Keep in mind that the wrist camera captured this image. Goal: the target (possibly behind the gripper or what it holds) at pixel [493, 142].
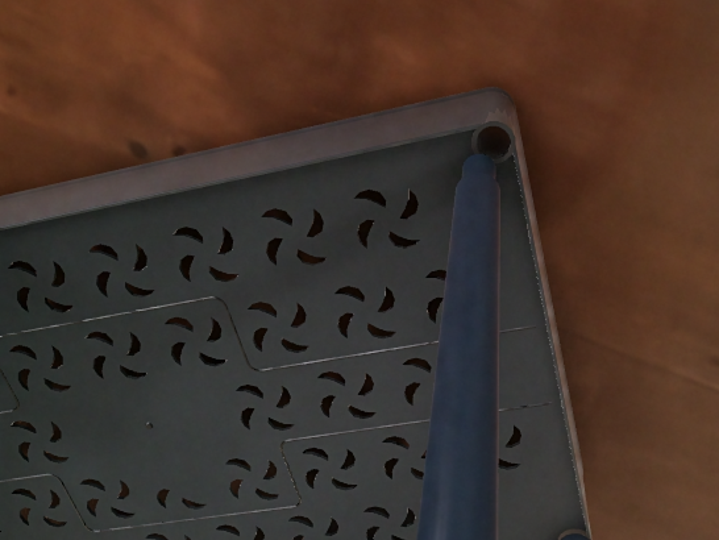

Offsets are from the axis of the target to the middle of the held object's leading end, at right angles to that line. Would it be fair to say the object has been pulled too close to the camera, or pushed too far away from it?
pushed
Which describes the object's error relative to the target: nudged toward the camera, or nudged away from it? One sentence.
It's nudged away from the camera.
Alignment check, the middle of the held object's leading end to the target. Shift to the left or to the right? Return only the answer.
right
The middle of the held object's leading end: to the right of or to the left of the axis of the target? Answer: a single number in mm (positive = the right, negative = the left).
-5.2
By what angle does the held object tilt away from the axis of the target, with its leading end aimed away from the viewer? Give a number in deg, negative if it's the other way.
-10
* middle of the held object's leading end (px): (479, 168)
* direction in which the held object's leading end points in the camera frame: [0.10, -0.56, 0.82]
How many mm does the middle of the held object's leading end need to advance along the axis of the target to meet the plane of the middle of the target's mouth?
Can't tell exactly when looking along the axis: about 0 to 27 mm. A side view would help.
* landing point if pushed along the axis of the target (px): (479, 166)
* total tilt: 10°
